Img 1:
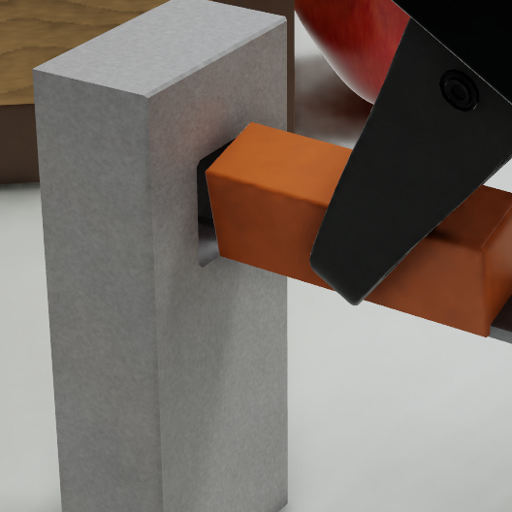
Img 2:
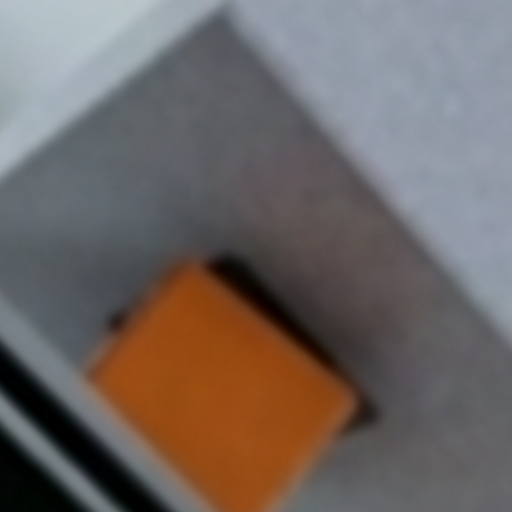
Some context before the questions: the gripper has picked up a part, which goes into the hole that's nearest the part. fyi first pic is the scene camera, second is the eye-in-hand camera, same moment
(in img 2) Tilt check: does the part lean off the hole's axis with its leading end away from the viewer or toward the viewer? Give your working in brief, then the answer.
If it were straight, the part would be seen about 60° from end-on
It's seen about 62° from end-on
Its tail end leans 62 - 60 = 2° away from the viewer, so its leading end points toward the viewer
Answer: toward
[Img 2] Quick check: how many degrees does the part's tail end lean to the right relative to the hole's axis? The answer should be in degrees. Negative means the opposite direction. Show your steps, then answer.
Leading end at (235, 374)
10 mm back along its center line: (157, 470)
If it were straight, that would be at (158, 468)
The difference has a component of 0.4 px to the left
At about 13.75 px/mm, that's 0.4 / 13.75 = 0.0 mm
Its tail end leans asin(0.0 / 10) = 0° that way
Answer: 0
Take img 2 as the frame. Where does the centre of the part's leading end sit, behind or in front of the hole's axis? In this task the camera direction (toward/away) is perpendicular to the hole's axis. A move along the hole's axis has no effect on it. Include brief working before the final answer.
Img 2: leading end at (235, 374), hole at (238, 367)
Img 1: leading end at (233, 188), hole at (224, 199)
Let g be the gap along the axis, d the offset away from img 2's camera, and s the offset to the right in img 2
s ≈ 0.2 mm
In img 2 it looks 0.5 mm out along the axis: 0.86 g + 0.5 d = 0.5
In img 1 it looks -2.2 mm across the axis (down is positive): 0.72 d - 0.69 s = -2.2
Solving: g = 2.2 mm, d = -2.9 mm
Answer: in front
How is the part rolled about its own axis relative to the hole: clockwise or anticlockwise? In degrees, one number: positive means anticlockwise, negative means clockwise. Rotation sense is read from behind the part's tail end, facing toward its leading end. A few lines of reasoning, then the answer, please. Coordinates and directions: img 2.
Across its leading end, its midline runs from (152, 305) to (318, 442)
Matched to the hole, that would run from (162, 296) to (306, 450)
So it's rolled about 15° anticlockwise
Answer: +15
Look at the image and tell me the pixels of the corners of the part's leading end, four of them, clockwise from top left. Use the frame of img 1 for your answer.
(249, 117), (263, 205), (216, 259), (200, 170)
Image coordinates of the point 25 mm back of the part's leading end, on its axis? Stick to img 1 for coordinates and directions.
(357, 224)
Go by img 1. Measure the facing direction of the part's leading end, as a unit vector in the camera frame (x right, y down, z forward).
[-0.87, -0.27, 0.41]
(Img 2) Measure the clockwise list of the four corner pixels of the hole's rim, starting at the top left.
(101, 321), (234, 248), (387, 418), (241, 469)
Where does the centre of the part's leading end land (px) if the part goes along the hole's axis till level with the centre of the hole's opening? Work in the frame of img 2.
(252, 353)
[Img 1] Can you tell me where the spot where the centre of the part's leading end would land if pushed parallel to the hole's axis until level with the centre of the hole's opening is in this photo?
(222, 185)
